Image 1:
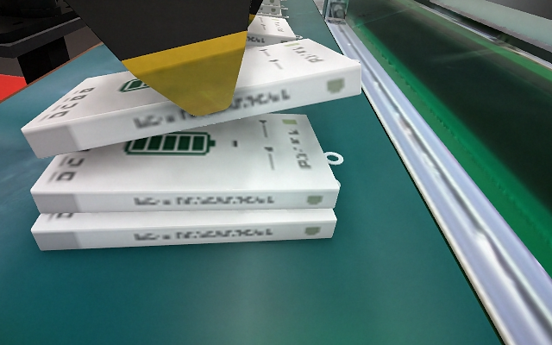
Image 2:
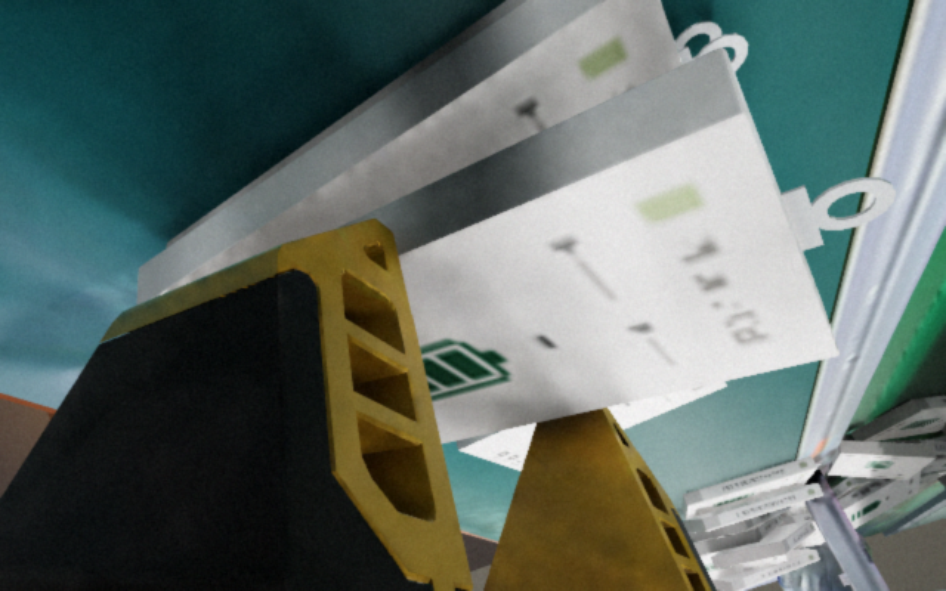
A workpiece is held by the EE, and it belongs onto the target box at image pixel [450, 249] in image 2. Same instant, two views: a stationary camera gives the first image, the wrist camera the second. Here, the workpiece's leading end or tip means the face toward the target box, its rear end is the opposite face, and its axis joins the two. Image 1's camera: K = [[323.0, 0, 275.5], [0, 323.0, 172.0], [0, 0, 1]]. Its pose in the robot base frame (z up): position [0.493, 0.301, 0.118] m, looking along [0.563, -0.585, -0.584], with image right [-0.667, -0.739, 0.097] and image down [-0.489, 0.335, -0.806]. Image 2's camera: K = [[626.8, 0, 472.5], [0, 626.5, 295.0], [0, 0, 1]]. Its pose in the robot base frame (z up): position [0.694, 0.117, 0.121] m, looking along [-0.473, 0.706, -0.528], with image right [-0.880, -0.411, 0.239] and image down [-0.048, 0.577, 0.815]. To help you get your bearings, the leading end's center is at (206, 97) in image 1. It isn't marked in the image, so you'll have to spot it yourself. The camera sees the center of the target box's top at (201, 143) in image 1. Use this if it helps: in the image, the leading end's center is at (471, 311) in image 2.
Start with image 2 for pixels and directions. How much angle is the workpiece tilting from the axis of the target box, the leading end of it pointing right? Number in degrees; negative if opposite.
+14.2
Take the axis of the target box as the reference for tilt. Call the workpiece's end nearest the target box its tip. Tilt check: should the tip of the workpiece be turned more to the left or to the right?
left
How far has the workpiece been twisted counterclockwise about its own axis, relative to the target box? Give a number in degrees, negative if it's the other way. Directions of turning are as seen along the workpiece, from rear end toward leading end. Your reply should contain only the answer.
+3.5
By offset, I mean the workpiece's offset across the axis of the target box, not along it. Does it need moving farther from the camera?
Yes.
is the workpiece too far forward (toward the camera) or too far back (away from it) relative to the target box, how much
too far forward, 6.7 mm
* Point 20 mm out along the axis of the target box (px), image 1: (199, 108)
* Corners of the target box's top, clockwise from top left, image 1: (90, 107), (306, 113), (341, 188), (27, 191)
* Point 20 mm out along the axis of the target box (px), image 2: (469, 315)
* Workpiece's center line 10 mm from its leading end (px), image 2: (471, 351)
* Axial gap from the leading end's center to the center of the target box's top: 23.2 mm
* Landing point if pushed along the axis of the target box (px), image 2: (449, 232)
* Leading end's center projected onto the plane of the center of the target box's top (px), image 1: (207, 137)
